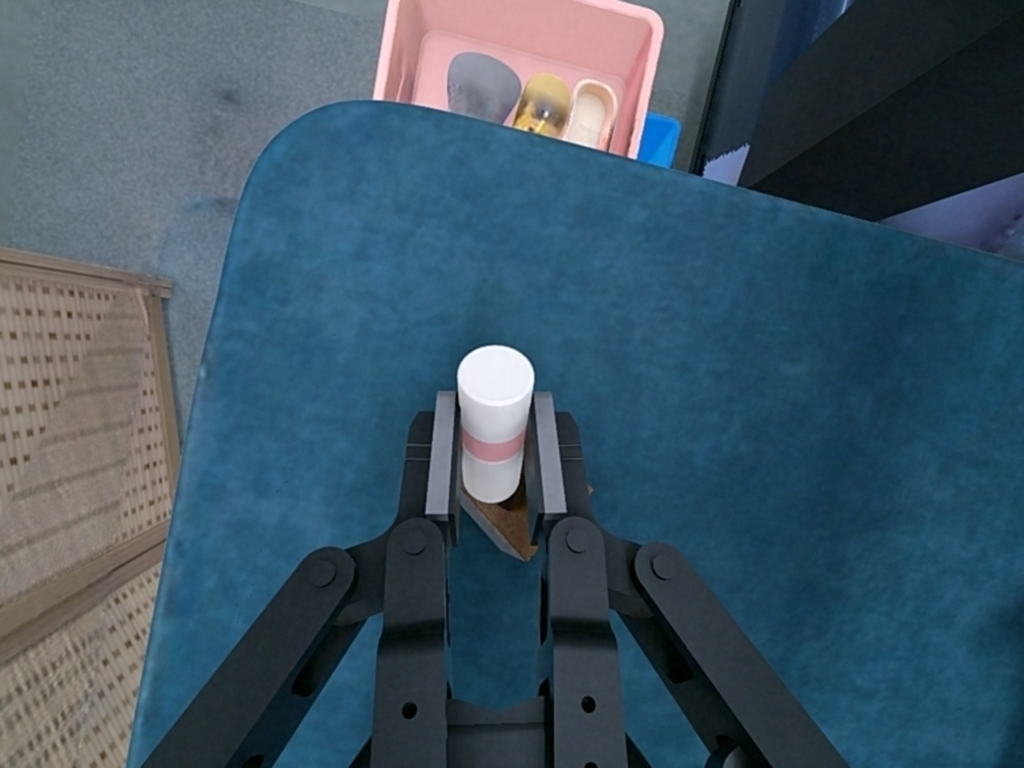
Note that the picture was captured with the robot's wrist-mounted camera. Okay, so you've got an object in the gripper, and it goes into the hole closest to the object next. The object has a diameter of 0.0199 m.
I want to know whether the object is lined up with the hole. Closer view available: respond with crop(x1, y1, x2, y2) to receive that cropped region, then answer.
crop(350, 330, 630, 610)
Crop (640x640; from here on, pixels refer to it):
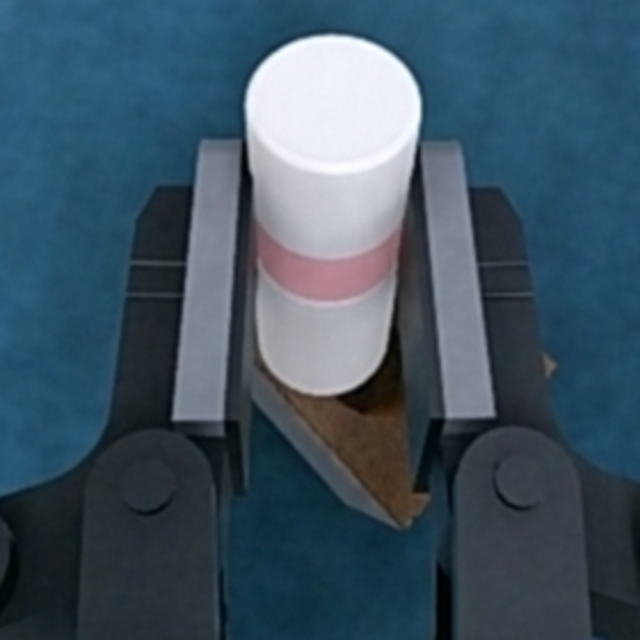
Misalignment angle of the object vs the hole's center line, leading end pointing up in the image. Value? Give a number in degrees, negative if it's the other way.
-22
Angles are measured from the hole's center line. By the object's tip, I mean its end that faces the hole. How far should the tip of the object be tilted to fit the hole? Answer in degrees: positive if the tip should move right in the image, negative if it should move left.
-7°
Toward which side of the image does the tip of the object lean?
Right
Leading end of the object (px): (322, 336)
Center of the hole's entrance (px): (382, 344)
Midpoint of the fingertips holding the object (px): (328, 226)
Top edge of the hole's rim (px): (382, 273)
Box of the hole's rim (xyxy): [313, 273, 451, 416]
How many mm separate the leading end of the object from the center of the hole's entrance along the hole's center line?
Hard to tell when looking along the axis: probably 0 to 17 mm. A side view would settle it.
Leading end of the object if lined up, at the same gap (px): (395, 340)
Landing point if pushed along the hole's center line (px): (313, 340)
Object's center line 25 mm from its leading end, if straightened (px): (351, 324)
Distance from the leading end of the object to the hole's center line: 12 mm
